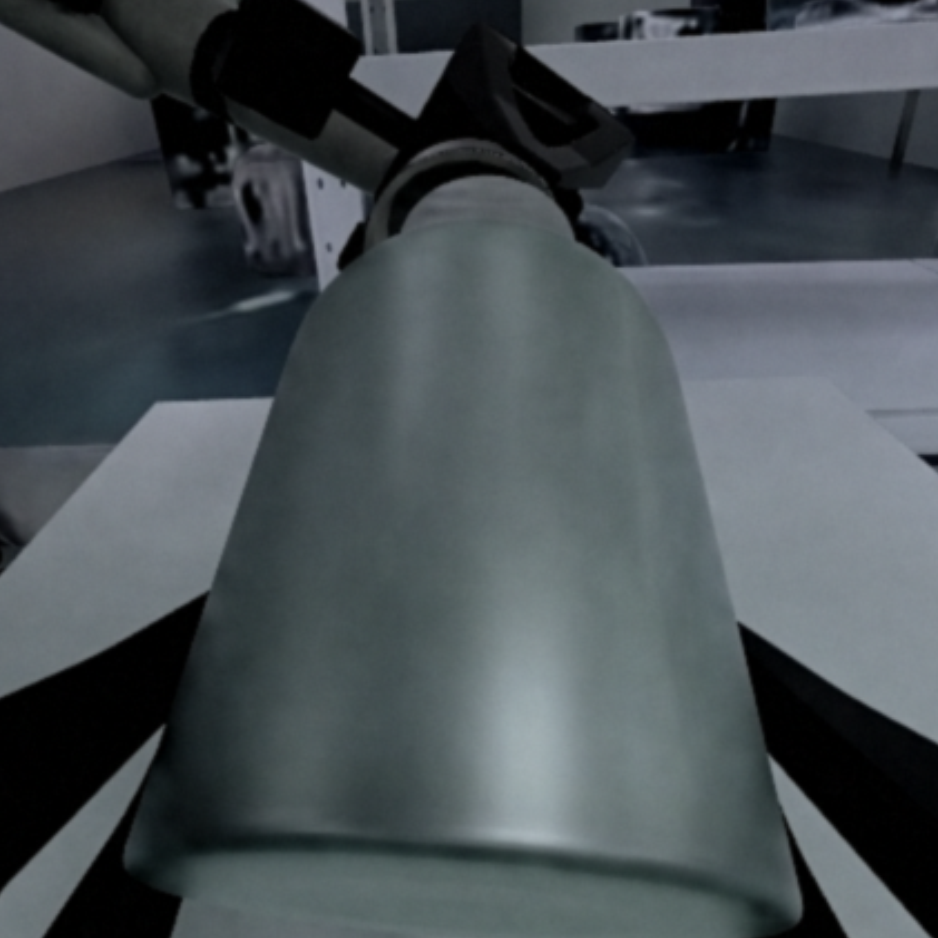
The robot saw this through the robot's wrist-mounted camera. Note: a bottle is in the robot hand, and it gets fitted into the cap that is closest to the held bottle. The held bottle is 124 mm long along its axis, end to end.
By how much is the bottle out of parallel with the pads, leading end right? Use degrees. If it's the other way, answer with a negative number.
+1
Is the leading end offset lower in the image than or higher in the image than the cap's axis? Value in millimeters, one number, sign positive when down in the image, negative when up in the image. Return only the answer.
-2.5
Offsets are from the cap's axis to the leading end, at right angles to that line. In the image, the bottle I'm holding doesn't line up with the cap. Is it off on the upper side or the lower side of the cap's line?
upper
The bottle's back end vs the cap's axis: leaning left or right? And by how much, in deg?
left, 1°
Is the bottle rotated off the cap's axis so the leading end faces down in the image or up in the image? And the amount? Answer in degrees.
up, 20°
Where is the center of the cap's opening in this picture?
(465, 258)
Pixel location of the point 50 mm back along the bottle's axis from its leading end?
(478, 414)
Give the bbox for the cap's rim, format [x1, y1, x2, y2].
[372, 159, 559, 345]
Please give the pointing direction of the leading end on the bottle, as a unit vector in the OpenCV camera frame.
[0.06, -0.73, 0.68]
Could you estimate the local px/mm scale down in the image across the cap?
3.9
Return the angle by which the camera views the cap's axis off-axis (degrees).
15°
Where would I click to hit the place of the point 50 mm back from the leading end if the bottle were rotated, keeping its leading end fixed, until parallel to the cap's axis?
(485, 334)
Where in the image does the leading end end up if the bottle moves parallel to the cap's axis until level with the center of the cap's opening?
(486, 248)
